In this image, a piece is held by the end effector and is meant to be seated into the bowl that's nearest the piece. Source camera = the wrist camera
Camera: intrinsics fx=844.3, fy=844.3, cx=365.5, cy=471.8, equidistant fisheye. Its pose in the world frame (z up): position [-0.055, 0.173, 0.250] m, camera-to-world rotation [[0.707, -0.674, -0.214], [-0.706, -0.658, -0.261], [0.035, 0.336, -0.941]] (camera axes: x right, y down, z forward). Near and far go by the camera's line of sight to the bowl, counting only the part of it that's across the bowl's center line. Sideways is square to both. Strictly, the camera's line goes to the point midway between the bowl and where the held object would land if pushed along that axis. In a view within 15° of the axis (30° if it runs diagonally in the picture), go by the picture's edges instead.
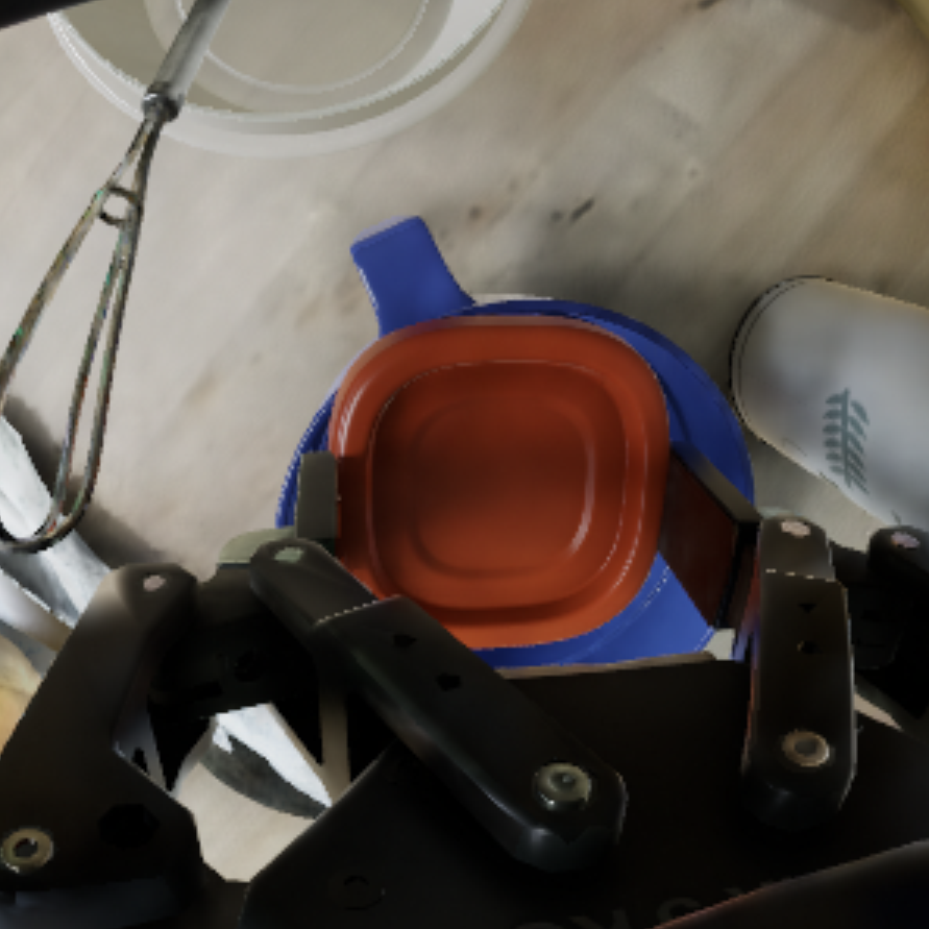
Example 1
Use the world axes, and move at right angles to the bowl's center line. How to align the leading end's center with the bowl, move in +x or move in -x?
-x
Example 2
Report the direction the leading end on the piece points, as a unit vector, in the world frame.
[-0.01, 0.00, -1.00]
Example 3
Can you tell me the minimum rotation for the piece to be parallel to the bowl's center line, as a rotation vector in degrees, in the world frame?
[0, -1, 0]
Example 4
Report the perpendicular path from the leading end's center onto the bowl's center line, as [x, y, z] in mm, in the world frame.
[-6.0, -16.9, 0.0]
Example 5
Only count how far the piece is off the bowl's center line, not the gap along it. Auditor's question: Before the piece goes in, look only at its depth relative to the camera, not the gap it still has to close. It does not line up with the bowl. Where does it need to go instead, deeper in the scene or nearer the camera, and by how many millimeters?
Deeper in the scene, 17.9 mm
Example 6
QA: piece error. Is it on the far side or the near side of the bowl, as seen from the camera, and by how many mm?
Near side, 17.9 mm
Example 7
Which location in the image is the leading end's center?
(498, 483)
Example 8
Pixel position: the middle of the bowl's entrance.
(528, 552)
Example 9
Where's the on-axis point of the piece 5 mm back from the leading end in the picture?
(503, 492)
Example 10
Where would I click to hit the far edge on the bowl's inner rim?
(609, 718)
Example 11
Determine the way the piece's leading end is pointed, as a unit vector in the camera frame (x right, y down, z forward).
[-0.04, -0.33, 0.94]
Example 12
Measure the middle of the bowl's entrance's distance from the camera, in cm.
17.7 cm
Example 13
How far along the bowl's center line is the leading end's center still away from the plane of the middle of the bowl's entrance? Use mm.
2.0 mm
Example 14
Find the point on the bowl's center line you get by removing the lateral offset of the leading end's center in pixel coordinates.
(530, 557)
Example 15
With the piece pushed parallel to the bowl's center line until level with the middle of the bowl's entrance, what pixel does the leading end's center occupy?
(496, 480)
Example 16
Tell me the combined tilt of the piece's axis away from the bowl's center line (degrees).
1°
